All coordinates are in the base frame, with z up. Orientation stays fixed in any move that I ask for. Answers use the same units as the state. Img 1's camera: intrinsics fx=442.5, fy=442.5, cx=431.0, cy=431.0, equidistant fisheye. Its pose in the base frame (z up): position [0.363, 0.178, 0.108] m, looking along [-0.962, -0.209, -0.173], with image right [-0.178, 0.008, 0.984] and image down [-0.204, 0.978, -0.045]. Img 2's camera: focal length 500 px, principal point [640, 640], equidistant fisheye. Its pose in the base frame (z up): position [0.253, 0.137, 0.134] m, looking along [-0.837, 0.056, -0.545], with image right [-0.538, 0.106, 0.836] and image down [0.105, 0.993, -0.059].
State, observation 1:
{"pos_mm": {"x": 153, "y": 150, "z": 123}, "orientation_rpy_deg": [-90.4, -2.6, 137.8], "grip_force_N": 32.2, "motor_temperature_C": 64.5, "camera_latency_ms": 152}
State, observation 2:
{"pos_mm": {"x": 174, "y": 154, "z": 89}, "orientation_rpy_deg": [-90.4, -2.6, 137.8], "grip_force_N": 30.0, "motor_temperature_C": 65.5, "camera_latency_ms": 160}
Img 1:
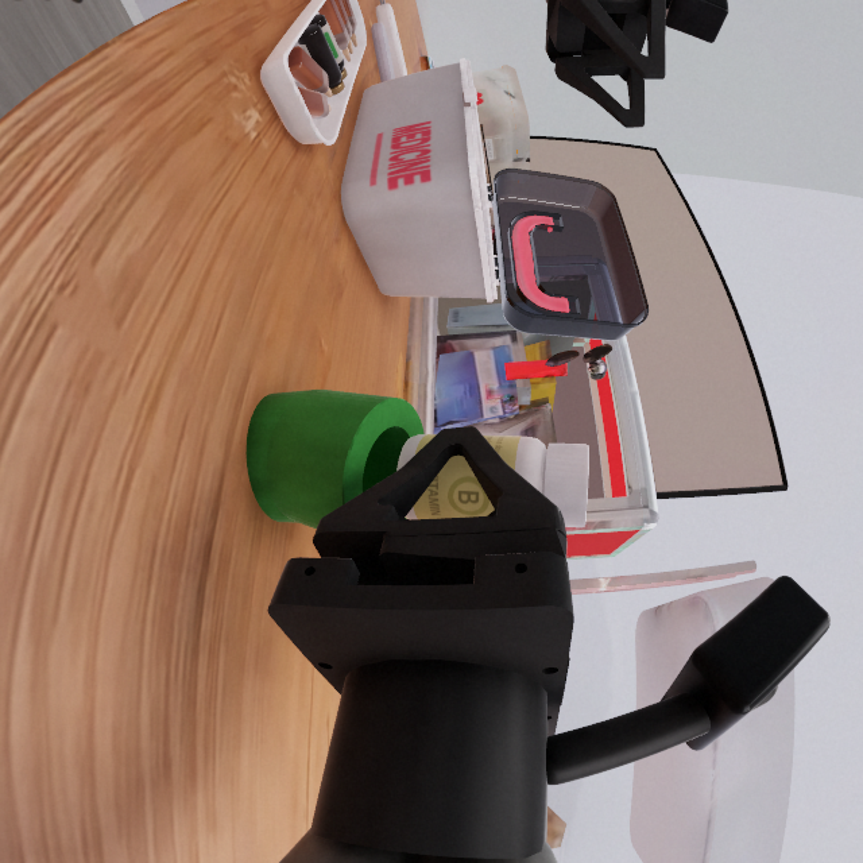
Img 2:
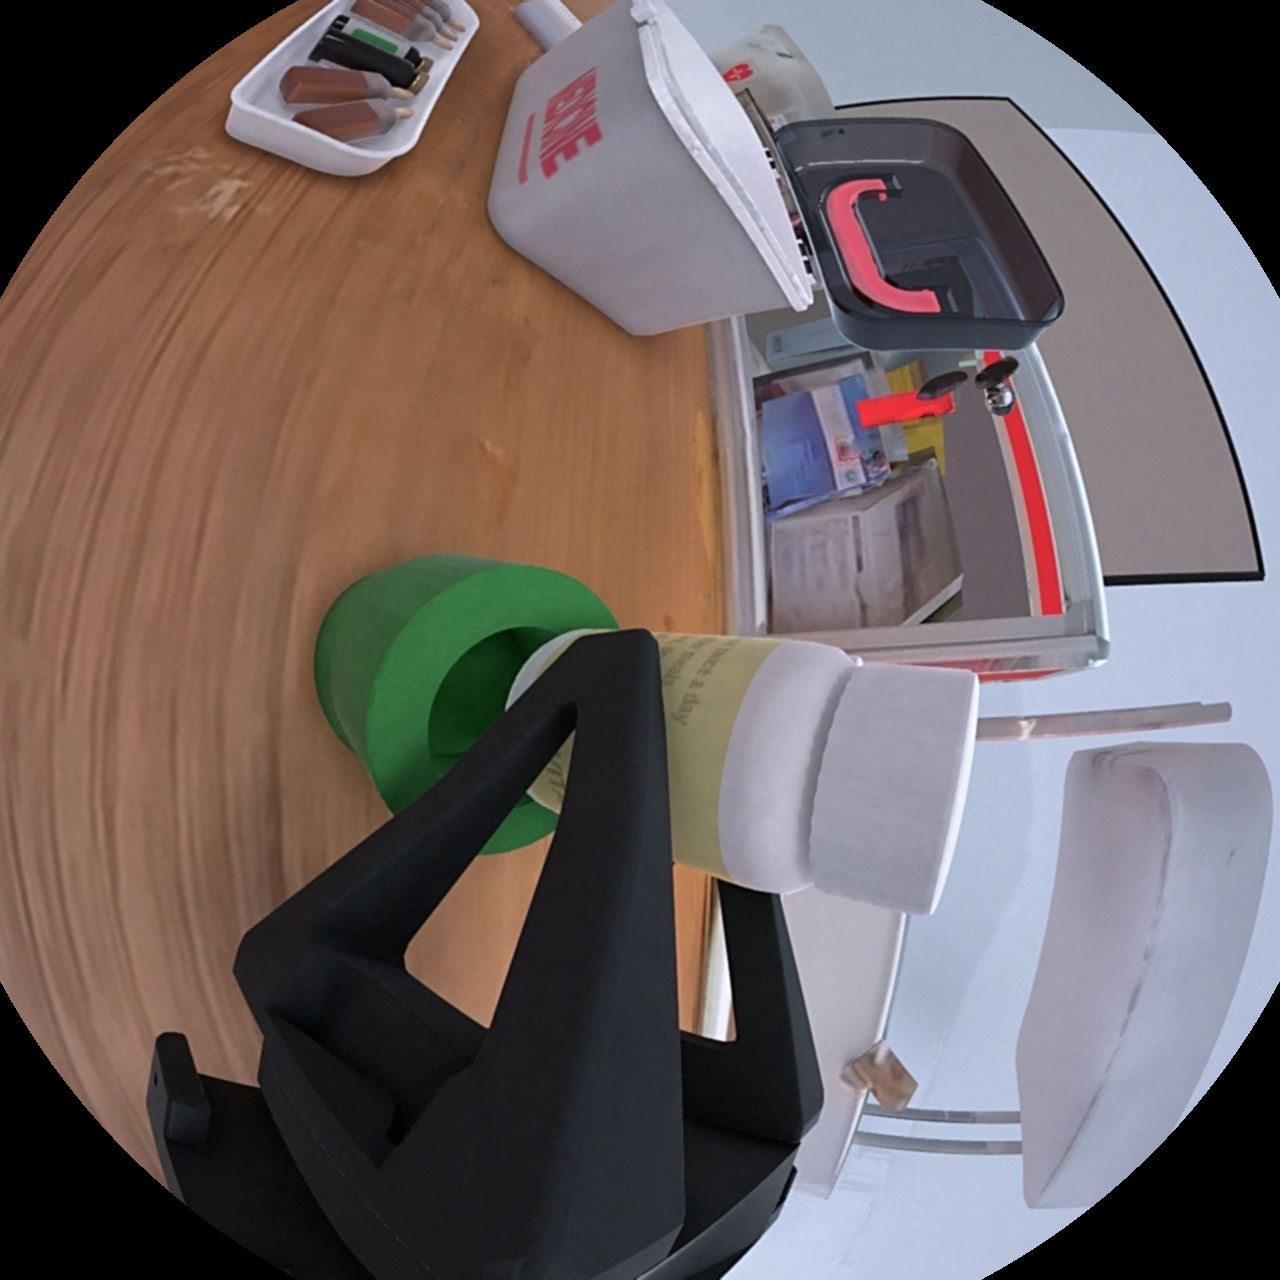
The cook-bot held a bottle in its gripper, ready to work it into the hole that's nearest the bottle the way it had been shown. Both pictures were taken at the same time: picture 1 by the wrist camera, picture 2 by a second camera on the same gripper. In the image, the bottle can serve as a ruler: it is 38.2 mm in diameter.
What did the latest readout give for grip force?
30.0 N

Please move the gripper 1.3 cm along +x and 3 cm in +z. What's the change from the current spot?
{"x": 13, "y": 0, "z": 30}
